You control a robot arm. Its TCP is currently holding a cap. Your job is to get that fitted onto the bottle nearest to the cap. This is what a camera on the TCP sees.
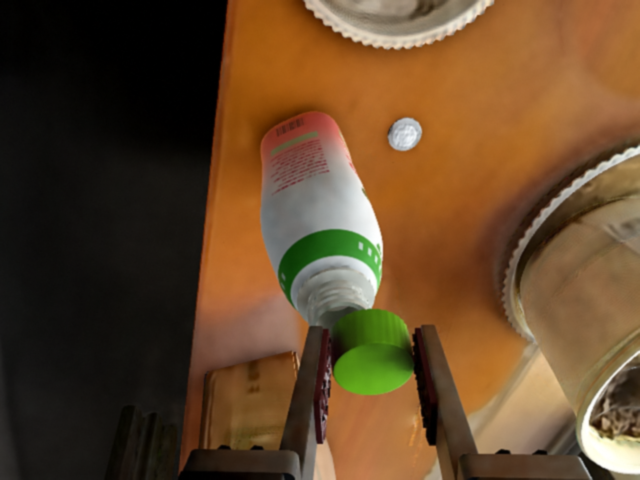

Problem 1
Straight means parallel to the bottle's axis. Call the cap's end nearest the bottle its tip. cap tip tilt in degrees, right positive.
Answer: 4.3
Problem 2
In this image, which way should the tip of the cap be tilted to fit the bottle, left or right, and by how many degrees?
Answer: Left, 4.3 degrees
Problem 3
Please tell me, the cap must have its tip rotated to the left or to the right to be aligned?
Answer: To the left.
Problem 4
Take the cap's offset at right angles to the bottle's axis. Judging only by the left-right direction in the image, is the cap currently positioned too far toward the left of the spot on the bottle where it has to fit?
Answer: No
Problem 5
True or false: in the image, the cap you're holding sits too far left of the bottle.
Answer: False
